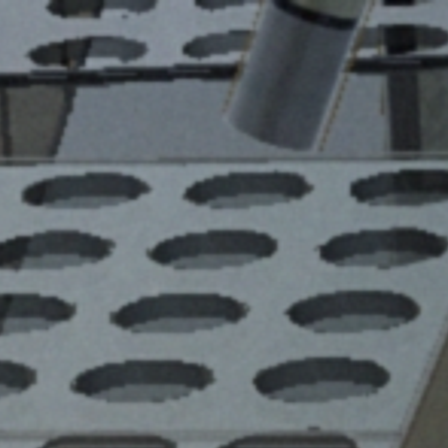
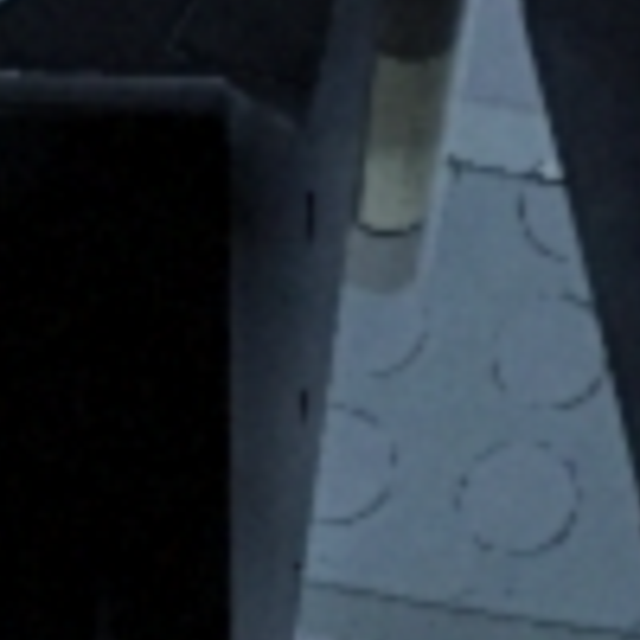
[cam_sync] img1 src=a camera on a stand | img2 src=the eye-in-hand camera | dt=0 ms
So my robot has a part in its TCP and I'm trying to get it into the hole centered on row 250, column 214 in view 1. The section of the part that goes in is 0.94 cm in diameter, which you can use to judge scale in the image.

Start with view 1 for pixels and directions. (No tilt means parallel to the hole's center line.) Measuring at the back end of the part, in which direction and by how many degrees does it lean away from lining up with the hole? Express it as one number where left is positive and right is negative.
-22°

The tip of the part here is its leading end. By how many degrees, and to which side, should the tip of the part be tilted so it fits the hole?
22° to the right

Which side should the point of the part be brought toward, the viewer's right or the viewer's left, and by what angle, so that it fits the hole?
The viewer's right, 22°

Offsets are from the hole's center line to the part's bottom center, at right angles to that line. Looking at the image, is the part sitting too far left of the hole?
No

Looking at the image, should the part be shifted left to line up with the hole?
Yes

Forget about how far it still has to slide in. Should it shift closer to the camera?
No
